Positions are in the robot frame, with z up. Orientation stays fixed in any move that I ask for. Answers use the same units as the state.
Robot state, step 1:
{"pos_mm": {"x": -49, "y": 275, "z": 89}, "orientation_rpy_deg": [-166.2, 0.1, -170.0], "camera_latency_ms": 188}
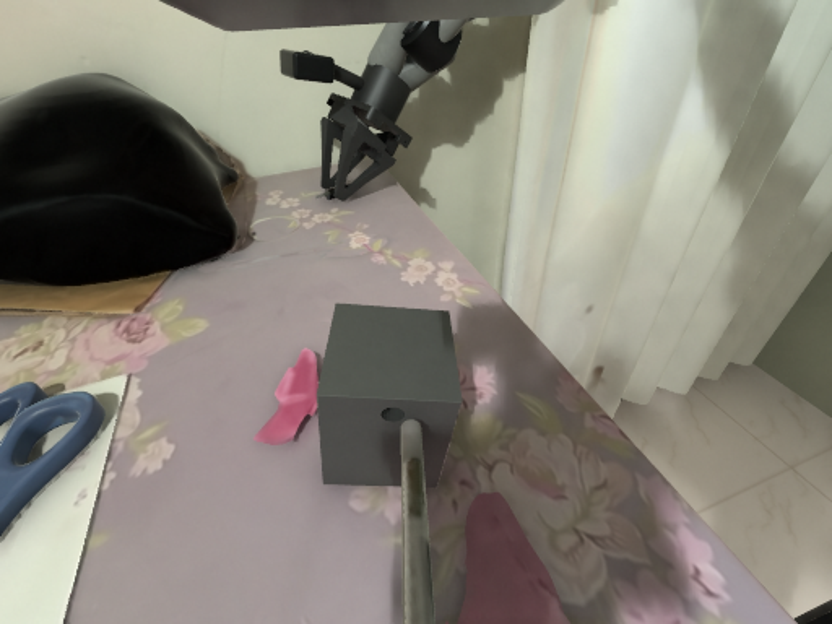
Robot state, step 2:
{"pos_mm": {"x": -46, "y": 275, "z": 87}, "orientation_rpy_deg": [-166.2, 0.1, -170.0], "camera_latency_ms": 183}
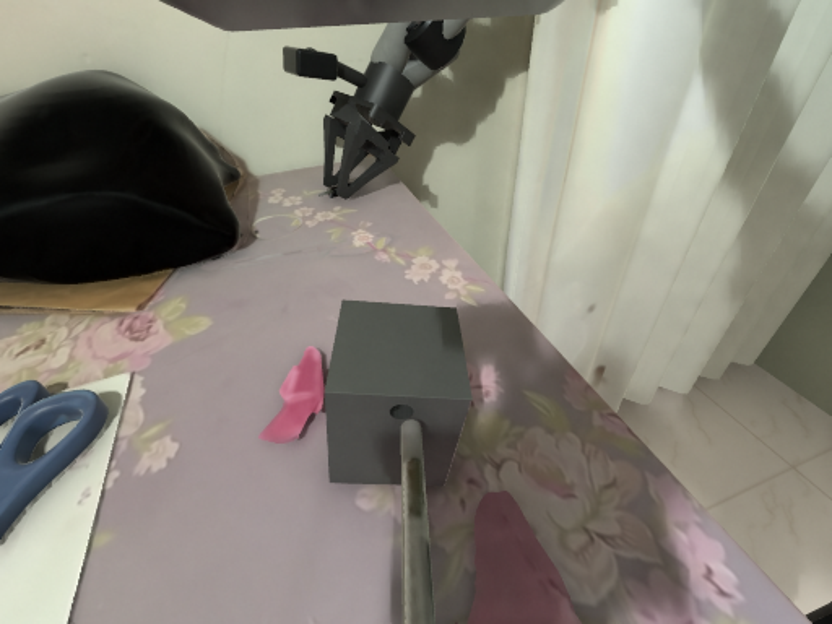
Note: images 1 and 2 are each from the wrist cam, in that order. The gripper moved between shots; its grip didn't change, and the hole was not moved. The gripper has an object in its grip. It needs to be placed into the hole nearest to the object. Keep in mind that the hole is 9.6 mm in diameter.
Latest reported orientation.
[-166.2, 0.1, -170.0]
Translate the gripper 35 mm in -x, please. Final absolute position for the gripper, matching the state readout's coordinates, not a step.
{"x": -81, "y": 275, "z": 87}
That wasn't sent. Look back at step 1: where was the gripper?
{"x": -49, "y": 275, "z": 89}
